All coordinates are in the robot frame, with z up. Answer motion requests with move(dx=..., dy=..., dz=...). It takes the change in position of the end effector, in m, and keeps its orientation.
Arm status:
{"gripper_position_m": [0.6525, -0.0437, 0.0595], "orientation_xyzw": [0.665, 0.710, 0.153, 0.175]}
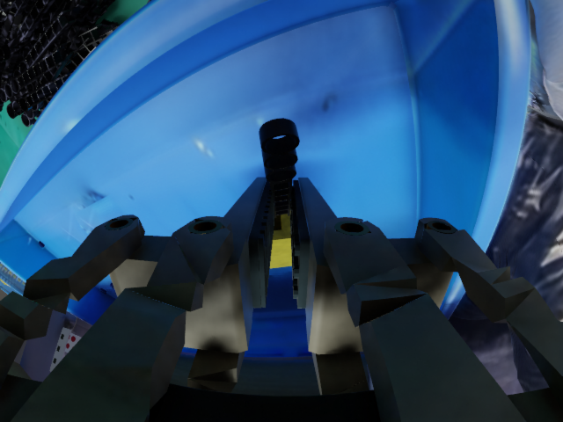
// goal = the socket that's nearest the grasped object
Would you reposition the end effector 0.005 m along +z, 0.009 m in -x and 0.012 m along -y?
move(dx=-0.0090, dy=-0.0120, dz=0.0050)
